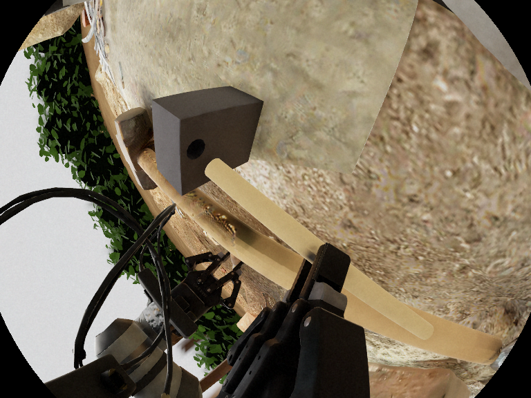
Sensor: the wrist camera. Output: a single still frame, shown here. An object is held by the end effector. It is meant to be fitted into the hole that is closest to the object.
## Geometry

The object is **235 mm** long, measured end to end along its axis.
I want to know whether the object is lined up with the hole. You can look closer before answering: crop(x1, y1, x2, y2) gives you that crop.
crop(160, 90, 280, 210)
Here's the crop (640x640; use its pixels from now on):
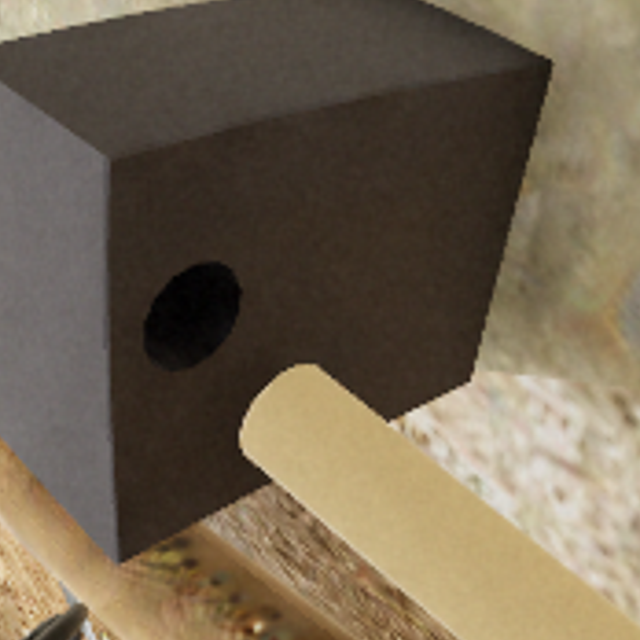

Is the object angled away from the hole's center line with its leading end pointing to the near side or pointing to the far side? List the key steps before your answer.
If it were straight, the object would be seen about 54° from end-on
It's seen about 68° from end-on
Its back end leans 68 - 54 = 14° to the far side, so its leading end points to the near side
Answer: near side

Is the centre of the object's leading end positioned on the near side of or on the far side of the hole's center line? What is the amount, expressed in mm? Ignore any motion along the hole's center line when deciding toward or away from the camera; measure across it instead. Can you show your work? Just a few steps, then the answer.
Leading end at [272, 403], hole at [193, 317]
Gap along the axis ≈ 13.3 mm
Pushed straight in, it lands at [209, 351]
Its miss has a component of 34.1 px to the far side
Scale that way ≈ 5.0 px/mm
Offset = 34.1 / 5.0 = 6.8 mm
Answer: 6.8 mm to the far side

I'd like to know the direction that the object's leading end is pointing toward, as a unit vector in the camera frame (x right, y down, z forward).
[-0.78, -0.62, 0.07]

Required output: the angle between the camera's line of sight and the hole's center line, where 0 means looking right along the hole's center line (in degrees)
48

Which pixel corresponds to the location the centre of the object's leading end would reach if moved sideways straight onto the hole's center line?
[257, 369]

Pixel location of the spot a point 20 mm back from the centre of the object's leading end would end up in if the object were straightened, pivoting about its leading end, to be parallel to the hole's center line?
[381, 493]

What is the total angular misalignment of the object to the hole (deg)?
13
